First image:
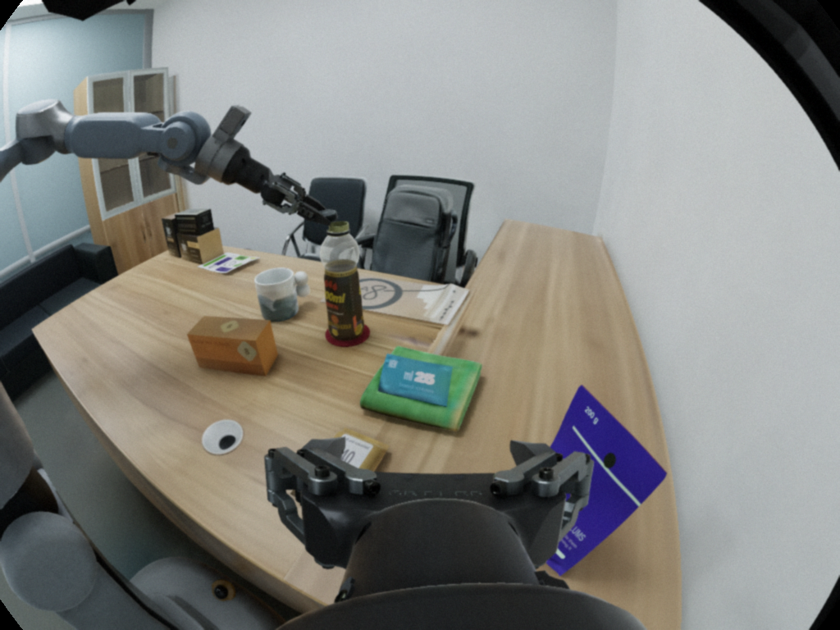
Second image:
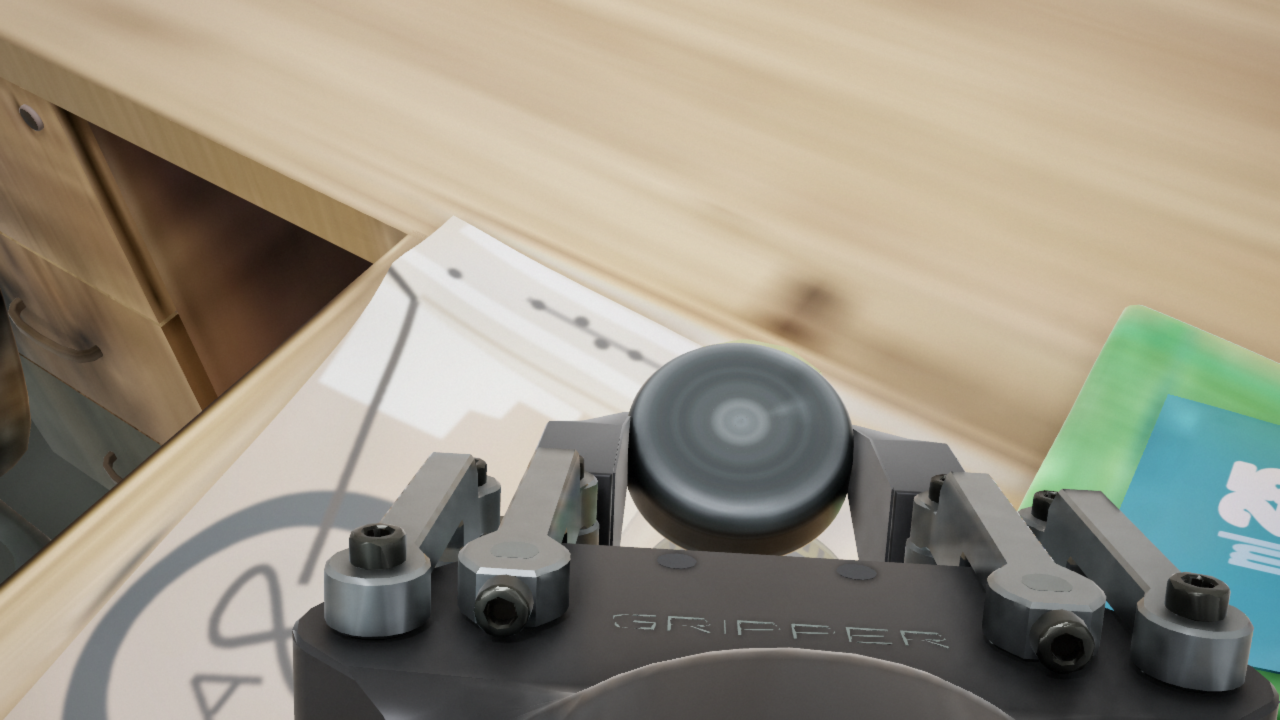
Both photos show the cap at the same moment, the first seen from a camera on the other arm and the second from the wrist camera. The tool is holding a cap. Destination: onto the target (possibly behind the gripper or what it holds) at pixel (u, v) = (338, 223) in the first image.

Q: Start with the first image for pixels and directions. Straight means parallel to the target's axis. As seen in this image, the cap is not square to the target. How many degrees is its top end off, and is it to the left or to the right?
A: 3.0 degrees, to the left
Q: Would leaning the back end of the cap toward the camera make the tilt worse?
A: Yes
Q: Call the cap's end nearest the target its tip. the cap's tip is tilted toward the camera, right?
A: no
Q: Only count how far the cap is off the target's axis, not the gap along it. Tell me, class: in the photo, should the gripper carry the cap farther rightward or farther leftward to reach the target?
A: It should carry it farther rightward.
